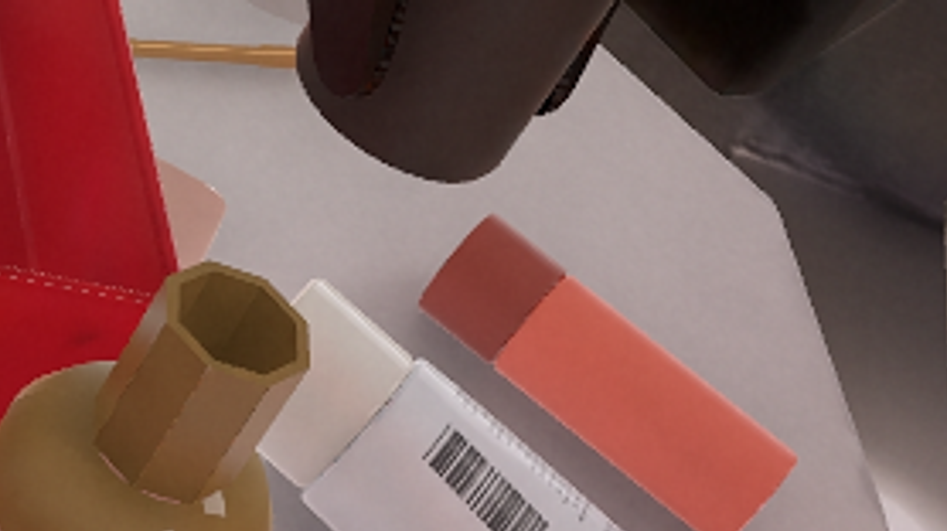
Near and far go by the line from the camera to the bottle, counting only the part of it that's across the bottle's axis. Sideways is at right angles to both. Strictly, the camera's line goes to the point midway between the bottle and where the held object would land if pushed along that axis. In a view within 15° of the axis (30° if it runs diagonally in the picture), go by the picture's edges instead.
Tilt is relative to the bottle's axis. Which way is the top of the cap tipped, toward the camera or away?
away

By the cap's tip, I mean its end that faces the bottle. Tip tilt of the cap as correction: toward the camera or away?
As correction, the tip should be tilted 3° away from the camera.

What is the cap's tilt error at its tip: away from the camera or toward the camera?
The tip is off by 3° toward the camera.

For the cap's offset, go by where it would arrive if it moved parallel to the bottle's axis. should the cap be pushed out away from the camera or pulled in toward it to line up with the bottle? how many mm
pushed out away from the camera, 7 mm
